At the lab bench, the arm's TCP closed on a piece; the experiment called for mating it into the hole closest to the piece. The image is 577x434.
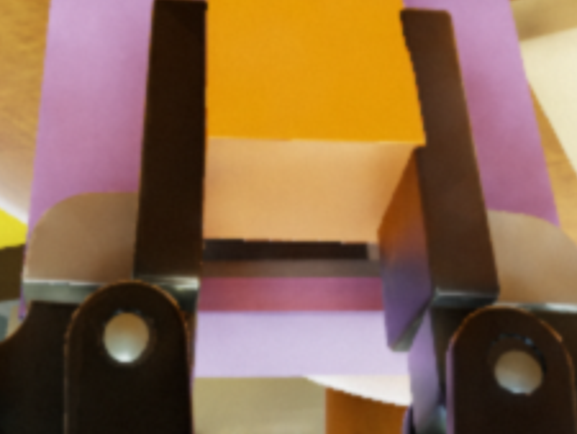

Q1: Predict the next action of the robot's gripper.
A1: Swing the piece's tail end 6° toward the camera, pivoting on its leading end. Shift the piece 4 mm away from the camera. Then guide it straight in.
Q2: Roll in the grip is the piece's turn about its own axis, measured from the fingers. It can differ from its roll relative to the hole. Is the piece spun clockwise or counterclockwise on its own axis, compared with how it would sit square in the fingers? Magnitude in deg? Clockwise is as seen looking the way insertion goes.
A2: Counterclockwise, 1°
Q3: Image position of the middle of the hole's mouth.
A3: (283,166)
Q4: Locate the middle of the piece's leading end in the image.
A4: (287,155)
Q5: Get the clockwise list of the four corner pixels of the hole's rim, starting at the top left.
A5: (191,83), (366,83), (386,259), (191,261)
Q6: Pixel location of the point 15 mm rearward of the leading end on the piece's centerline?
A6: (300,95)
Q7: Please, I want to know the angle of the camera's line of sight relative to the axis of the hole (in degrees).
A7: 24°
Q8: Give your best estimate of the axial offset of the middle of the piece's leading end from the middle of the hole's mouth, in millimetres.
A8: 13 mm
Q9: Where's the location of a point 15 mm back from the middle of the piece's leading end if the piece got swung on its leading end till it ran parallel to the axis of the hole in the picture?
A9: (296,105)
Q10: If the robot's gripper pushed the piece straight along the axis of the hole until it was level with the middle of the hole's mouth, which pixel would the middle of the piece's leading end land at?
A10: (281,192)
